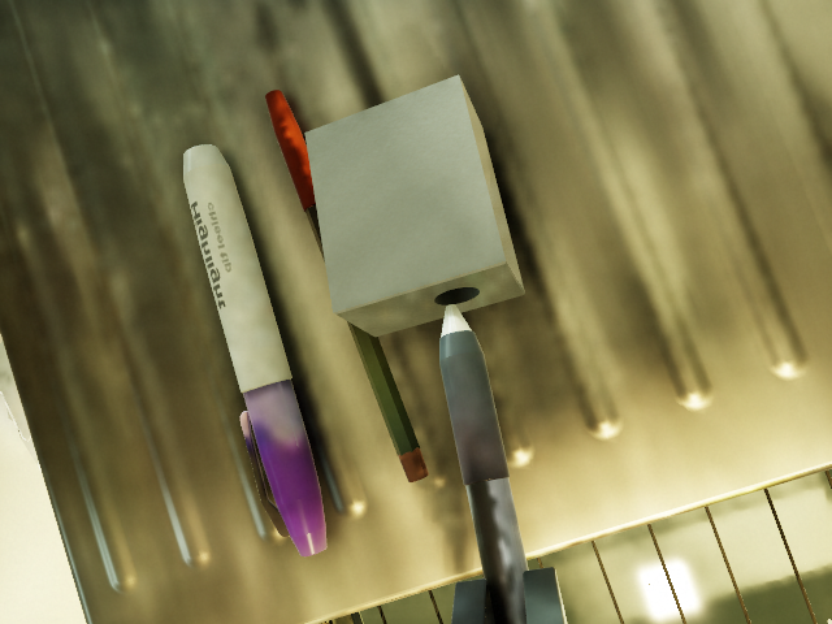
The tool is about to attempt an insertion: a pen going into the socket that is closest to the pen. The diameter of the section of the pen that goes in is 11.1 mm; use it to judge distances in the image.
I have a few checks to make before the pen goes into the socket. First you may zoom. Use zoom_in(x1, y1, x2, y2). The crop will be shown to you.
zoom_in(350, 260, 550, 460)
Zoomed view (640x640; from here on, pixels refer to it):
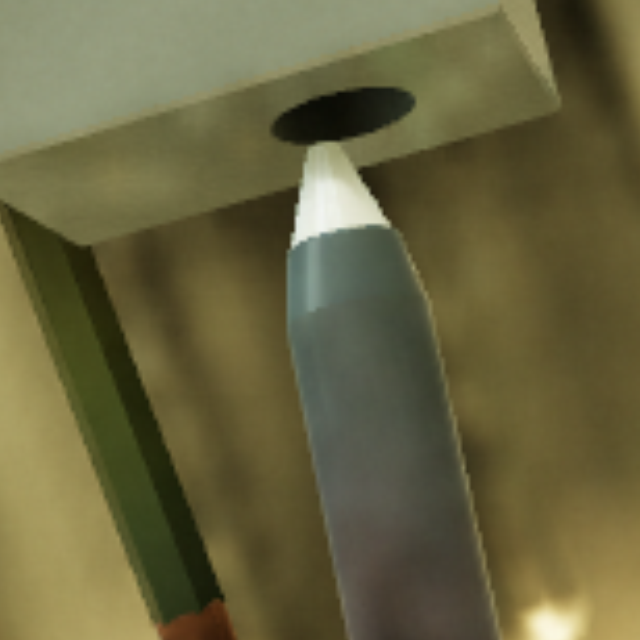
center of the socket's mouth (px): (342, 116)
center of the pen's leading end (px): (322, 145)
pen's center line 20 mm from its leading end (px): (373, 390)
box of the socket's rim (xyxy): [270, 87, 415, 143]
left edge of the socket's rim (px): (270, 132)
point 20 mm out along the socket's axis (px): (394, 350)
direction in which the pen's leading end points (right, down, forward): [-0.18, -0.94, 0.30]
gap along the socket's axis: 3.9 mm
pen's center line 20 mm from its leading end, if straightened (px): (375, 389)
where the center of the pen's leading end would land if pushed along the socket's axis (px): (312, 100)

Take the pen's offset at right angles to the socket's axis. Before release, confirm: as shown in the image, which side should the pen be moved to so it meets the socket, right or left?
Right

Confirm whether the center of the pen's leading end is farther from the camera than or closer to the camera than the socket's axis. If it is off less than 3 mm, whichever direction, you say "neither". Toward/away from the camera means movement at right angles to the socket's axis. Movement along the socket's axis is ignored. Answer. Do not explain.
closer

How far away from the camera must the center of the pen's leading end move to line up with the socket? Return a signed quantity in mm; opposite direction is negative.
5.4

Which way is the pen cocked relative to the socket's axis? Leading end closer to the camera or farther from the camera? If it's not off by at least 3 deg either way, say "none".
none
